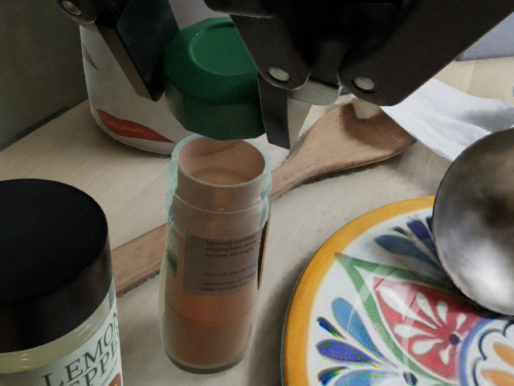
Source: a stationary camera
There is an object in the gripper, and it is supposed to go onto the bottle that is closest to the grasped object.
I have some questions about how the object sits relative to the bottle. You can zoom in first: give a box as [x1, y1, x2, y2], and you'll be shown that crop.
[130, 30, 390, 290]
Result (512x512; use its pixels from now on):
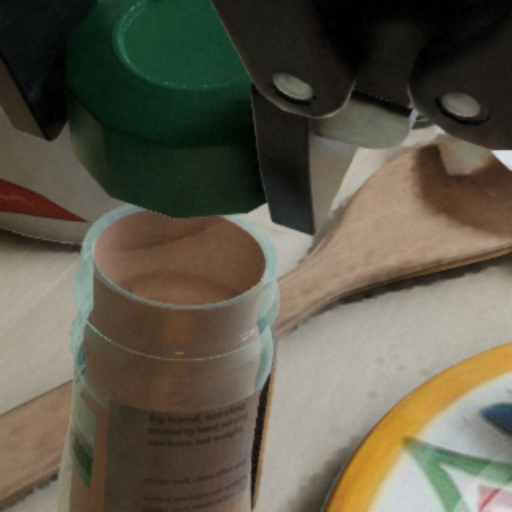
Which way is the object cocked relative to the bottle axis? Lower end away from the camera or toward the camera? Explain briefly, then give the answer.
If it were straight, the object would be seen about 62° from end-on
It's seen about 47° from end-on
Its top leans 62 - 47 = 15° toward the camera, so its lower end points away from the camera
=> Away
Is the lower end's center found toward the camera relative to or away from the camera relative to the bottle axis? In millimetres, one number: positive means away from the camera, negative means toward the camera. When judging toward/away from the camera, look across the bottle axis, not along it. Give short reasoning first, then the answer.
Lower end at [199, 124], bottle at [180, 250]
Gap along the axis ≈ 26.5 mm
Pushed straight on, it lands at [186, 259]
Its miss has a component of 8.5 px toward the camera
Scale that way ≈ 3.27 px/mm
Offset = 8.5 / 3.27 = 2.6 mm
=> -2.6
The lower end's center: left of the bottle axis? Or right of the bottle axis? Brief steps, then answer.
Lower end at [199, 124], bottle at [180, 250]
Gap along the axis ≈ 26.5 mm
Pushed straight on, it lands at [186, 259]
Its miss has a component of 6.5 px right
Scale that way ≈ 5.69 px/mm
Offset = 6.5 / 5.69 = 1.1 mm
=> Right
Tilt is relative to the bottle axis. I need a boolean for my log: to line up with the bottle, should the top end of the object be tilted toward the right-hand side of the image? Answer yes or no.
yes
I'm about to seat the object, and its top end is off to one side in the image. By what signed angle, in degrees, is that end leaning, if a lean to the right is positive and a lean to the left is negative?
-6°
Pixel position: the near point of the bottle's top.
[174, 311]
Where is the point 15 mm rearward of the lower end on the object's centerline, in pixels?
[196, 48]
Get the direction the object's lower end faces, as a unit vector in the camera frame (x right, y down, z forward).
[-0.01, 0.59, 0.80]
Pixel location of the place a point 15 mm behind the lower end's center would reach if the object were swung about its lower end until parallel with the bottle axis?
[207, 34]
